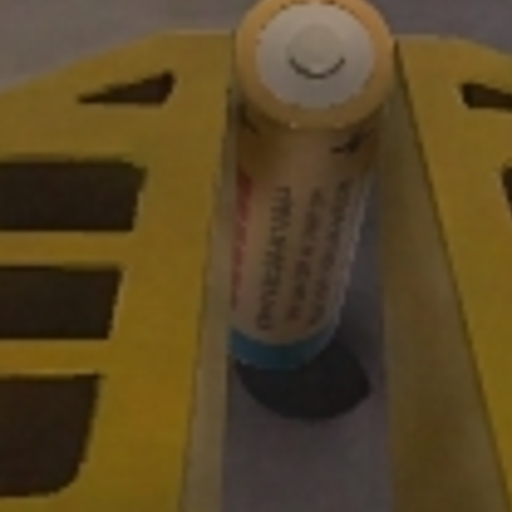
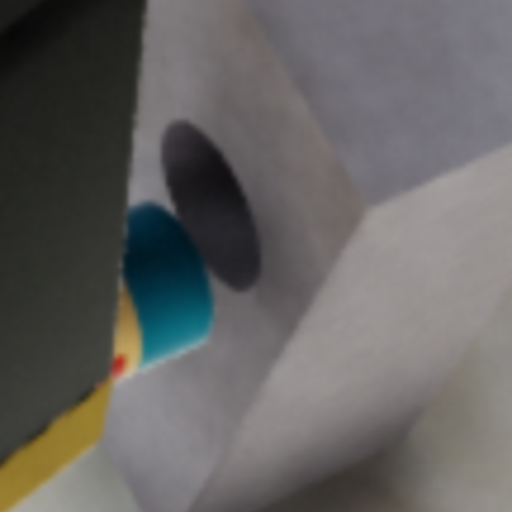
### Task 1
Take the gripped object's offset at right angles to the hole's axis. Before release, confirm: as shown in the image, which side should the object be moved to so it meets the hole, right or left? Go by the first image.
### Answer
Right
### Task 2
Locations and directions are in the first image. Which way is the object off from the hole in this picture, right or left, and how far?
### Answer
Left, 3.1 mm
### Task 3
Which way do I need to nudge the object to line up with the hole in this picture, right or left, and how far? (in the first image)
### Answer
Right, 3.1 mm
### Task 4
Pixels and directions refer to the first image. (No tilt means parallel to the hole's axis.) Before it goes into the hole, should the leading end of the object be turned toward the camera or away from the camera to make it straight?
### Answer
toward
